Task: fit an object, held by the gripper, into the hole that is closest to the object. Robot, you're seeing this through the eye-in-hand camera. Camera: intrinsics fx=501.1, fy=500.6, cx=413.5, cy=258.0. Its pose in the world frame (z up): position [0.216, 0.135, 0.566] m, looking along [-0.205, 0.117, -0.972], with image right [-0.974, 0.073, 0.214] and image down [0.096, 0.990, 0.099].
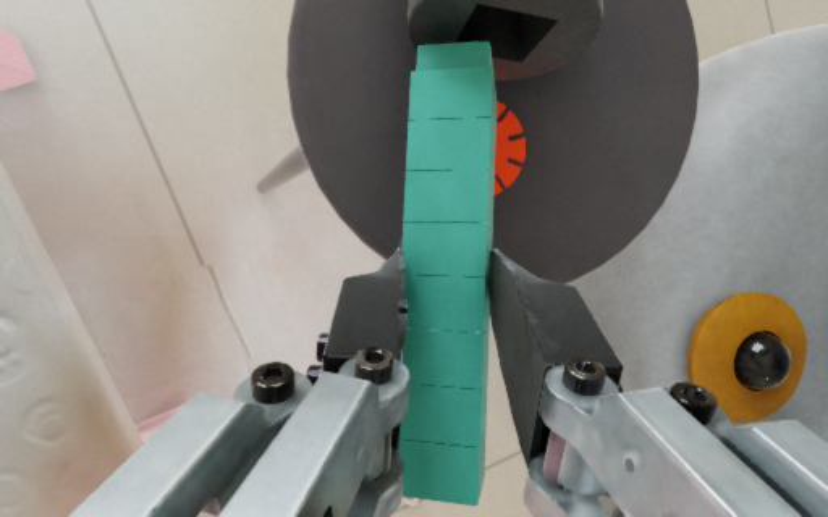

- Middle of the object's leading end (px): x=457, y=60
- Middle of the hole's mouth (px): x=501, y=35
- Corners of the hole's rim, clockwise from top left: x=477, y=3, x=558, y=20, x=521, y=62, x=450, y=49
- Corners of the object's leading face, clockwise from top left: x=416, y=44, x=489, y=39, x=494, y=74, x=430, y=77
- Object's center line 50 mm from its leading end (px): x=449, y=242
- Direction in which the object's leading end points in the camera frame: [0.05, -0.99, 0.10]
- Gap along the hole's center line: 4.9 mm
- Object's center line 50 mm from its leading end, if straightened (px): x=448, y=241
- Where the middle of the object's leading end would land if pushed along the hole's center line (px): x=458, y=43

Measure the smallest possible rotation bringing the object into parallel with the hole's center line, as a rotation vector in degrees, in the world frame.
[1, 0, -1]

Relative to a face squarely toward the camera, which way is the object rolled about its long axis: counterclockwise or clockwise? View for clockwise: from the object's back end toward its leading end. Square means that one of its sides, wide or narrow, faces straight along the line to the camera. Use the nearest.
Counterclockwise

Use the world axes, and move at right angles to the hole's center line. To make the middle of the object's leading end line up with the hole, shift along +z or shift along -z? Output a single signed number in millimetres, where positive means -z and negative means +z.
-6.9

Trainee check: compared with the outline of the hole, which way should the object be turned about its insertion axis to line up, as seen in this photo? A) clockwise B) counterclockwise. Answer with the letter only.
A

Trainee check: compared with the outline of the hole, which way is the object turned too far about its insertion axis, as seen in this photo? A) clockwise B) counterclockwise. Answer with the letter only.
B

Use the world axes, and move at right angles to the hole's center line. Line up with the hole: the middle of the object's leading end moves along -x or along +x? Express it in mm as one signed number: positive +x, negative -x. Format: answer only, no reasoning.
-9.7

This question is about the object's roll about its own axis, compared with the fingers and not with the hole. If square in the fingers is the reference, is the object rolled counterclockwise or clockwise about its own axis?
Counterclockwise

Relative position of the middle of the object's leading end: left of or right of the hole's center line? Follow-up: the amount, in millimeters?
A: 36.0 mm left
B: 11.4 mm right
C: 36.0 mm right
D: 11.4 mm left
D

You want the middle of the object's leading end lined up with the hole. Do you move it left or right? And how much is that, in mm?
Right, 11.4 mm

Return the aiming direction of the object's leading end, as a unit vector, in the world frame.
[-0.16, -0.97, -0.18]

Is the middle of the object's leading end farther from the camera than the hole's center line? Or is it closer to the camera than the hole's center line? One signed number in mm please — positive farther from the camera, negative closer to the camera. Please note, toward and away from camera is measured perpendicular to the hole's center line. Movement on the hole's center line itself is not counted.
3.5

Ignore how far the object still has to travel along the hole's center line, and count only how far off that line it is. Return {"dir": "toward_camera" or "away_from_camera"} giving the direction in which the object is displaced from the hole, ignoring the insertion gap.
{"dir": "away_from_camera"}

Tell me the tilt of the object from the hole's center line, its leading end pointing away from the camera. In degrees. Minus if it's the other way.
-2
